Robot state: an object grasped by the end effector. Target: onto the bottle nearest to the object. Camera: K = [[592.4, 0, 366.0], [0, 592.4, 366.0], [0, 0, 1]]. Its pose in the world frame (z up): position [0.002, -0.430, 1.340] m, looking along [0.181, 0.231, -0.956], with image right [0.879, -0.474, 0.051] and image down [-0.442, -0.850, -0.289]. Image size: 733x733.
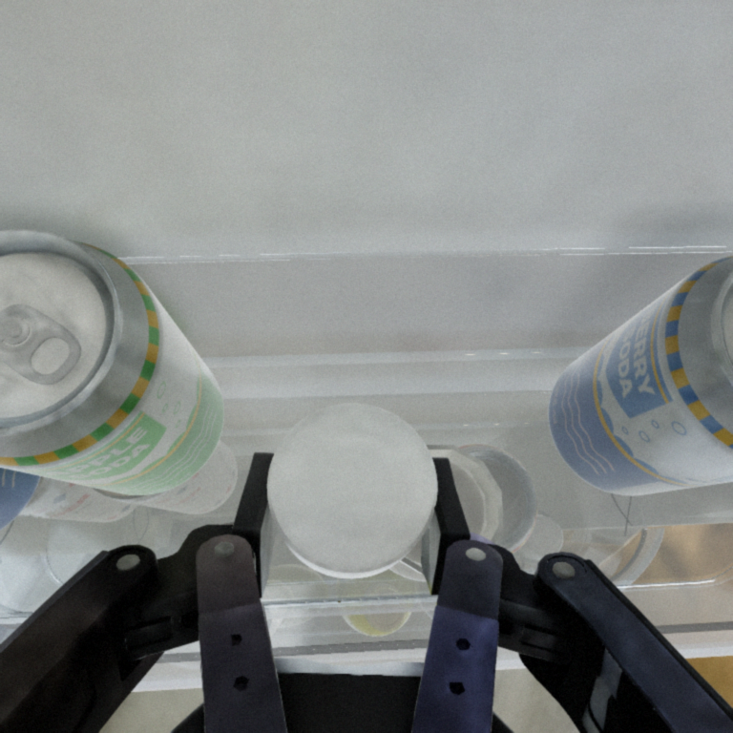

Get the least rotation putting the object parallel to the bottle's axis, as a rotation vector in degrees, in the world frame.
[5, -3, 0]
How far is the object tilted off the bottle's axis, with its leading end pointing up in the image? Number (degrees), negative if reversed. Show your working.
Leading end at (351, 496)
10 mm back along its center line: (352, 489)
If it were straight, that would be at (352, 493)
The difference has a component of 3.9 px up in the image
At about 3.81 px/mm, that's 3.9 / 3.81 = 1.0 mm
Its rear end leans asin(1.0 / 10) = 6° that way, so its leading end points down in the image
Answer: -6
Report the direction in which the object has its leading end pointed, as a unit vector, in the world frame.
[-0.05, -0.09, -0.99]
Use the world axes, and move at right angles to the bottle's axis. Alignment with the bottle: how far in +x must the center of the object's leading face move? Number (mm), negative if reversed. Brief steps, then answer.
Move right ≈ 26.1 mm, along [0.88, -0.47, 0.00]
Move down in the image ≈ 2.9 mm, along [-0.47, -0.88, 0.00]
x: 26.1 × 0.88 + 2.9 × -0.47 = 21.6 mm
Answer: 21.6
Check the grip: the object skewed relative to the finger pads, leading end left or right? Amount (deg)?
0 degrees
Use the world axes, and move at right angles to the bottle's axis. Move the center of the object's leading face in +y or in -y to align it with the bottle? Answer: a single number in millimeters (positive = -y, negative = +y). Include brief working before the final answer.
Move right ≈ 26.1 mm, along [0.88, -0.47, 0.00]
Move down in the image ≈ 2.9 mm, along [-0.47, -0.88, 0.00]
y: 26.1 × -0.47 + 2.9 × -0.88 = -14.8 mm
Answer: 14.8
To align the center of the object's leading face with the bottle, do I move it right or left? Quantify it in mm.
26.1 mm right
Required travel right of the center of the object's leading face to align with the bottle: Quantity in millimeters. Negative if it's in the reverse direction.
26.1
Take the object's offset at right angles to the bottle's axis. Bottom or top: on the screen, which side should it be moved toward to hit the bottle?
bottom
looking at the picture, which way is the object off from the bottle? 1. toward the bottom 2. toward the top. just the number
2
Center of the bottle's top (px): (440, 508)
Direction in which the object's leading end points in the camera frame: [-0.05, 0.39, 0.92]
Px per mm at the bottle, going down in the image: 3.5
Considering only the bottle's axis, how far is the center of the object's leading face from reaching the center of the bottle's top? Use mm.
Unclear from nearly end-on: about 0 to 19 mm. A side view would settle it.
